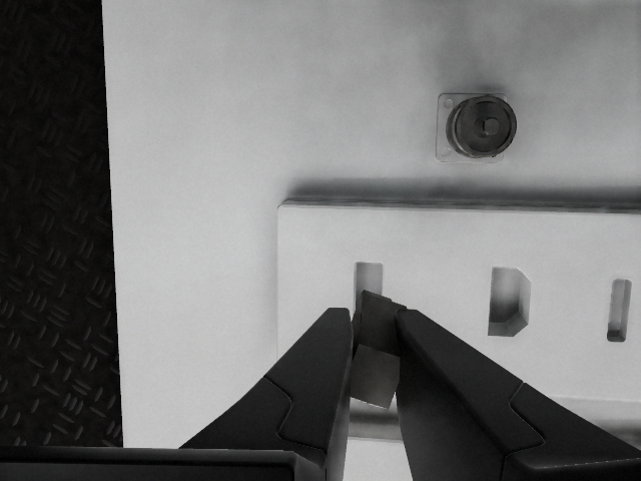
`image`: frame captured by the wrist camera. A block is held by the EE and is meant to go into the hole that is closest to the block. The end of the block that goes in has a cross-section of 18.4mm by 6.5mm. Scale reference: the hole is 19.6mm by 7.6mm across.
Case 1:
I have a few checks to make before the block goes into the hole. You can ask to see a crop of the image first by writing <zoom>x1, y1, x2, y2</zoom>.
<zoom>200, 251, 430, 481</zoom>
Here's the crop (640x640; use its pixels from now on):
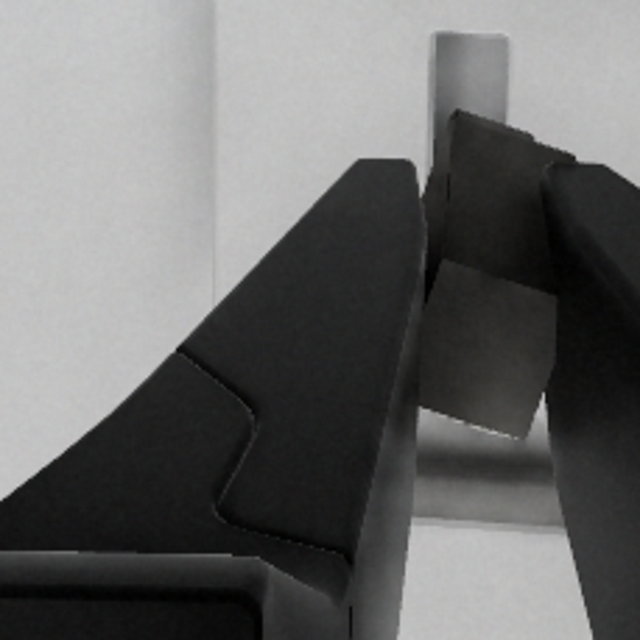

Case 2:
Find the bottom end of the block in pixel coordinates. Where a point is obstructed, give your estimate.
(455, 228)

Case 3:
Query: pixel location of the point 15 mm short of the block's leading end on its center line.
(470, 293)

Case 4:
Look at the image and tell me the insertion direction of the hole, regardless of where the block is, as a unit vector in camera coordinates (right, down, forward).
[0.11, -0.17, 0.98]

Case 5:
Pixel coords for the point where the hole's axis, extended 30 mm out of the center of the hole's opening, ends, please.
(453, 233)

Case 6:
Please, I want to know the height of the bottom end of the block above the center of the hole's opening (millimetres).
29

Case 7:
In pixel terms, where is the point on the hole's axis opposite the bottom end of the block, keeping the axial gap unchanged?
(454, 227)

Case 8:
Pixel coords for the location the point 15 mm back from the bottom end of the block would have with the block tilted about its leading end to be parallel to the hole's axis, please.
(446, 298)

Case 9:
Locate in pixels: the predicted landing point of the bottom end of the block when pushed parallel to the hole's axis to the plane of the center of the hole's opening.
(467, 132)

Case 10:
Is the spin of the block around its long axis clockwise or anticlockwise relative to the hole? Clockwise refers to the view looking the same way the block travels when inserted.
Clockwise

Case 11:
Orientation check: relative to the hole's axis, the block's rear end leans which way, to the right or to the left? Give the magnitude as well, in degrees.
6 degrees right

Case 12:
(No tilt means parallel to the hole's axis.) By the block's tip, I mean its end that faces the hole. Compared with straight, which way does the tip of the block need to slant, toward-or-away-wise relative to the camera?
Toward the camera

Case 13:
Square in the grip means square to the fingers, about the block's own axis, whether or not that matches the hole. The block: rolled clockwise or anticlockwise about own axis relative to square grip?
Clockwise
